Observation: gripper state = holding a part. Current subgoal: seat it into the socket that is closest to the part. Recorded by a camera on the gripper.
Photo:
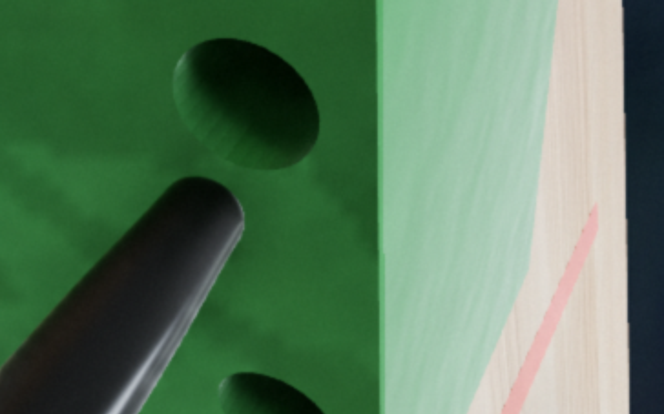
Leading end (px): (214, 198)
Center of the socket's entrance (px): (243, 106)
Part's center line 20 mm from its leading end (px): (89, 365)
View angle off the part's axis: 49°
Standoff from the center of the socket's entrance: 7 mm
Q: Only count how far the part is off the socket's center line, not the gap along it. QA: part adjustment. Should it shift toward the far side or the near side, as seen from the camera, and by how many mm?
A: Near side, 4 mm
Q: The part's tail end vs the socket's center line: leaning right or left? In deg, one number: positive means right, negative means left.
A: 0
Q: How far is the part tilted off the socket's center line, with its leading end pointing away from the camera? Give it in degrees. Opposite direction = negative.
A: -1
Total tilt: 1°
